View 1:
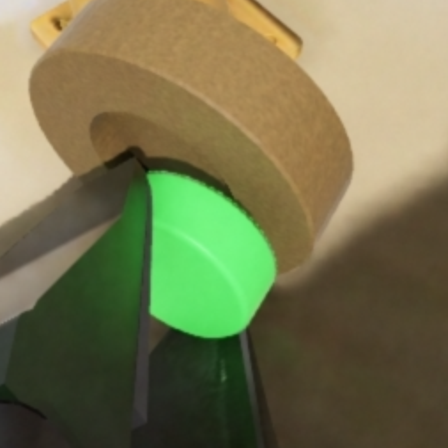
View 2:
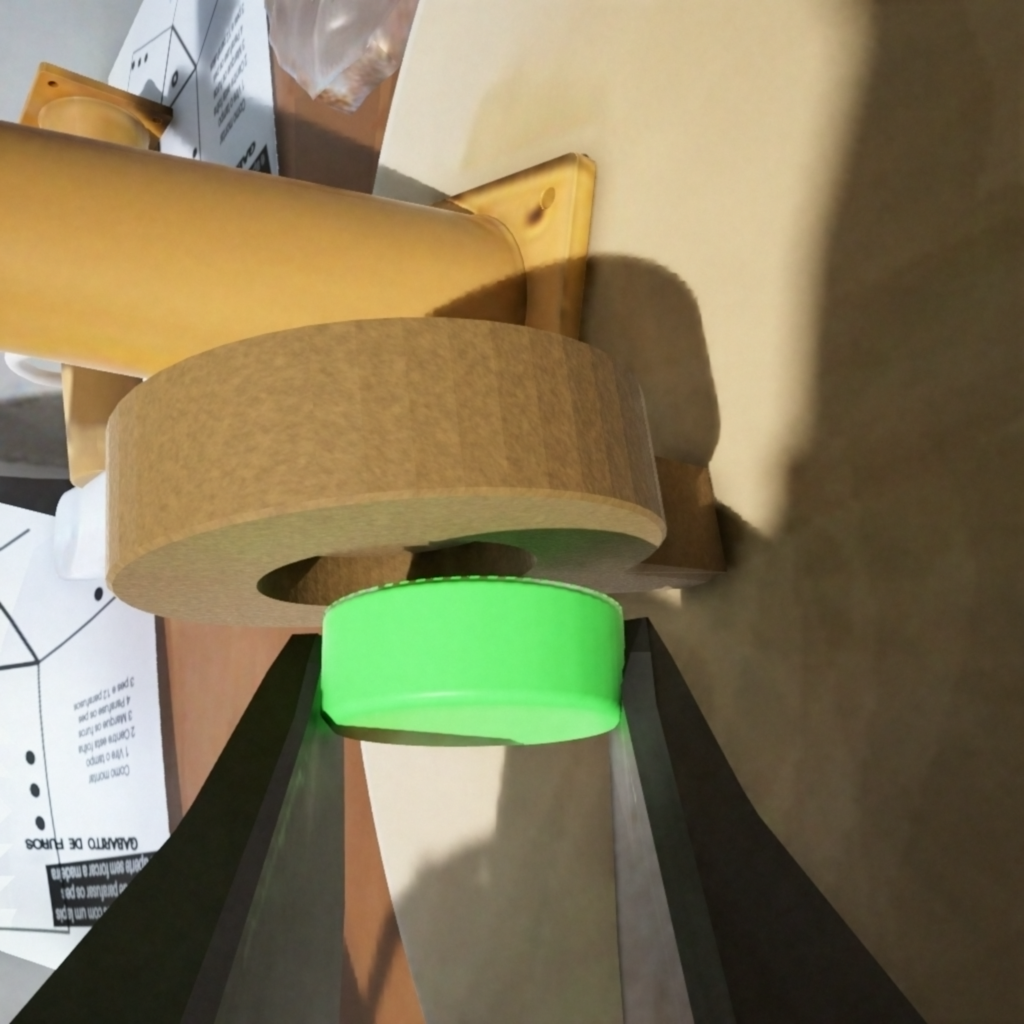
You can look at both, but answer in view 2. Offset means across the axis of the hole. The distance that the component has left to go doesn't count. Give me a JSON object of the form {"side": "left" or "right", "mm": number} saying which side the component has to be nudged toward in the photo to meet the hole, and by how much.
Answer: {"side": "left", "mm": 8}

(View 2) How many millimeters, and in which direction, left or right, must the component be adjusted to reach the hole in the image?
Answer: 8 mm, left

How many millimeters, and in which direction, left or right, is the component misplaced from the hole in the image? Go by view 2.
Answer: 8 mm, right

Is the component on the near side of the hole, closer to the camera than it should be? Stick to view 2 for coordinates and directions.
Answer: Yes

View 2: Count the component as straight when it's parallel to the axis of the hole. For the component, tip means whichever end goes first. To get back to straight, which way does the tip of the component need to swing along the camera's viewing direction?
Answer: Toward the camera

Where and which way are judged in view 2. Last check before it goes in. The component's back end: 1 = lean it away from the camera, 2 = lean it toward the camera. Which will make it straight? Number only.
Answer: 1

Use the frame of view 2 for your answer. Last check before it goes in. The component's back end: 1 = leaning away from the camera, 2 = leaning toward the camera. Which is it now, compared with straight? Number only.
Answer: 2

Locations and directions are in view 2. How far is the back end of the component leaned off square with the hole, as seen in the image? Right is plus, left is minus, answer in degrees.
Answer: -6°

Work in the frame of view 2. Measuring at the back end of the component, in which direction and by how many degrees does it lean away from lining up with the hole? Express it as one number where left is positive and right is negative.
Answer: +6°

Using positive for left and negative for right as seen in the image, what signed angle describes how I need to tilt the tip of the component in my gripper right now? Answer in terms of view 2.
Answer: 6°
